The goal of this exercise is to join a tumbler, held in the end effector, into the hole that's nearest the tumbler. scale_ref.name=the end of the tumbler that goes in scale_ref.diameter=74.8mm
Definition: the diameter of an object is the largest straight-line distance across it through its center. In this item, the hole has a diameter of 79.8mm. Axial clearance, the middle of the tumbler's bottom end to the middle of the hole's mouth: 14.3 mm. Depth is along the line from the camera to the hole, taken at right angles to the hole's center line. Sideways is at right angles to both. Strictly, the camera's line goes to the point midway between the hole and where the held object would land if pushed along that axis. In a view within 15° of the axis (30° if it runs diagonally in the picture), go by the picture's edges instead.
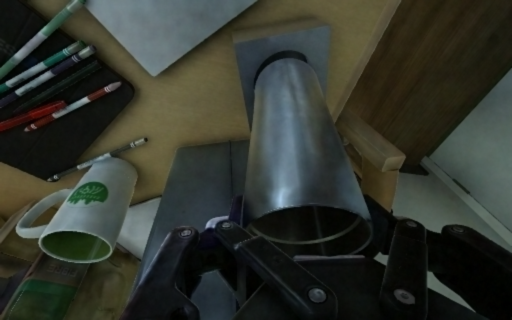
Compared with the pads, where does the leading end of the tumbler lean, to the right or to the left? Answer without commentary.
right
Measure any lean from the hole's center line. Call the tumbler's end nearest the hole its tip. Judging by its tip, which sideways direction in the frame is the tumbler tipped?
Right
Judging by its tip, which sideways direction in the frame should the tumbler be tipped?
Left
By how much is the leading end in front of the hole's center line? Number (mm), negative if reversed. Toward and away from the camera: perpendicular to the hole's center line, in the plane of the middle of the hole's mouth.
+1.2
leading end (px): x=286, y=89
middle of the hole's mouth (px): x=285, y=84
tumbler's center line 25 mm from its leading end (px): x=287, y=100
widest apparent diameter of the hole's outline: 67 px
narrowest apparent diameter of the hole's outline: 58 px
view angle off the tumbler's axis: 28.7°
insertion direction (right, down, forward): [-0.12, -0.64, 0.76]
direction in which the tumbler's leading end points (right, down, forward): [0.03, -0.71, 0.70]
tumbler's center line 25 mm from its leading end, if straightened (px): x=291, y=98
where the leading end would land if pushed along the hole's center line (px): x=283, y=84
